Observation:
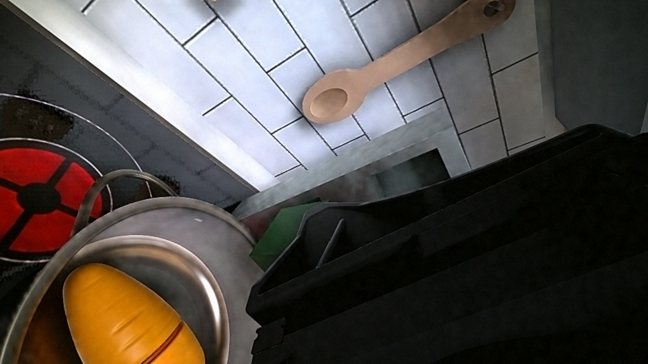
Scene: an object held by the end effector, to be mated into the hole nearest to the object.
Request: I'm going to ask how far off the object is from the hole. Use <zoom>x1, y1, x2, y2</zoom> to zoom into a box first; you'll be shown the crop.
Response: <zoom>220, 110, 400, 290</zoom>
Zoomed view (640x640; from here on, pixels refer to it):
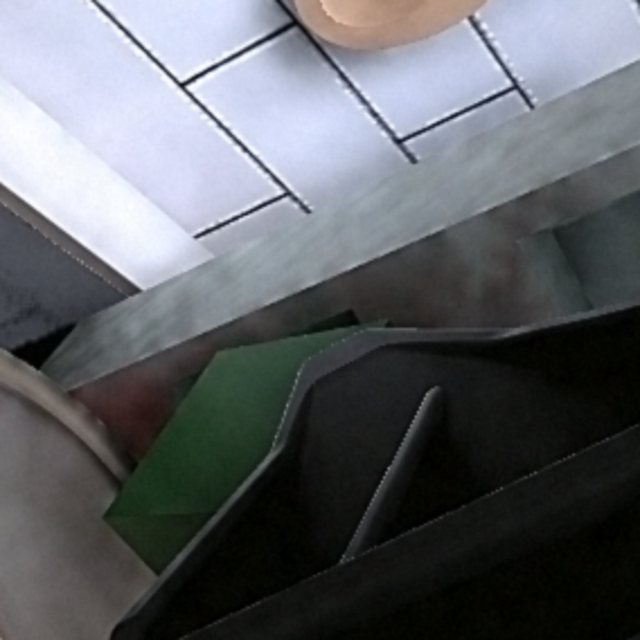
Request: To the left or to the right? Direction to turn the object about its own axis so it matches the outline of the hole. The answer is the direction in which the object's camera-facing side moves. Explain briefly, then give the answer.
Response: Across its leading end, its midline runs from (297, 336) to (379, 445)
Matched to the hole, that would run from (295, 336) to (381, 445)
So it's rolled about 2° to the right
Answer: left
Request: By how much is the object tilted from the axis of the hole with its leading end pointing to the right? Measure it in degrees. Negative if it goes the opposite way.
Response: 6
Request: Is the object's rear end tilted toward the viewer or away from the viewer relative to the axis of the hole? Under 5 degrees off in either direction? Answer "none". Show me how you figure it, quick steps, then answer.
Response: If it were straight, the object would be seen about 38° from end-on
It's seen about 55° from end-on
Its rear end leans 55 - 38 = 17° away from the viewer, so its leading end points toward the viewer
Answer: away
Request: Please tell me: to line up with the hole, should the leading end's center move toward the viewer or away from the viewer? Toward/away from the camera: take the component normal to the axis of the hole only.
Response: away
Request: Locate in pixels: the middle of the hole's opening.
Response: (299, 410)
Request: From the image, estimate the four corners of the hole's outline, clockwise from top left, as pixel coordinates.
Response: (169, 384), (351, 308), (434, 437), (253, 499)
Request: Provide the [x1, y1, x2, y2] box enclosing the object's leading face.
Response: [217, 318, 470, 453]
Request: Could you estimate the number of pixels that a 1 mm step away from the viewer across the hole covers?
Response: 4.0
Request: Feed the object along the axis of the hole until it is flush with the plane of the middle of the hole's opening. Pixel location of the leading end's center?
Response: (361, 338)
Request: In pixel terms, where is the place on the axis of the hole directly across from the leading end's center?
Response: (273, 467)
